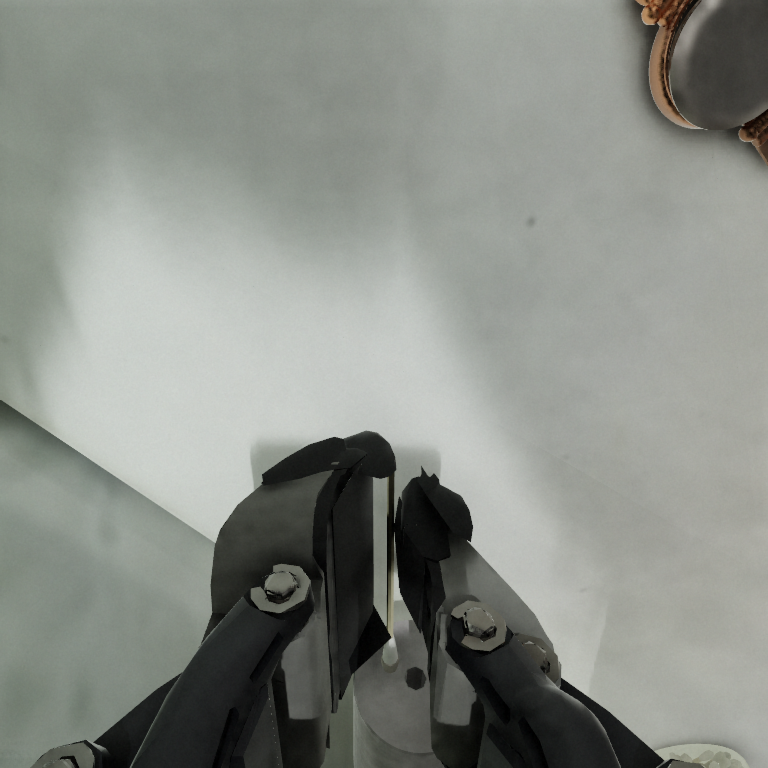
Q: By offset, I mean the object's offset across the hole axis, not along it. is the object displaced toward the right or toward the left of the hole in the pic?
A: toward the left
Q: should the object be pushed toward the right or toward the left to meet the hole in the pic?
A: toward the right
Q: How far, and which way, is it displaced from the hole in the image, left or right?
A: 8.2 mm left
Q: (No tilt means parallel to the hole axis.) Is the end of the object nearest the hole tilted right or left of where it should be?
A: right
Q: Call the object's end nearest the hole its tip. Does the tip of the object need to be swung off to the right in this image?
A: No.
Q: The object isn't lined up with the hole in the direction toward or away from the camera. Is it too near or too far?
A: Too near
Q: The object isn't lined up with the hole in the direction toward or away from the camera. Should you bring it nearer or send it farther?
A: Farther
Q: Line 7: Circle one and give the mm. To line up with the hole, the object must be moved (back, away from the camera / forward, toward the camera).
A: Back, away from the camera, 1.6 mm
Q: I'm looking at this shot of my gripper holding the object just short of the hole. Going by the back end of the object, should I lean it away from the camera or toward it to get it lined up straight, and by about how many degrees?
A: Toward the camera, 14°
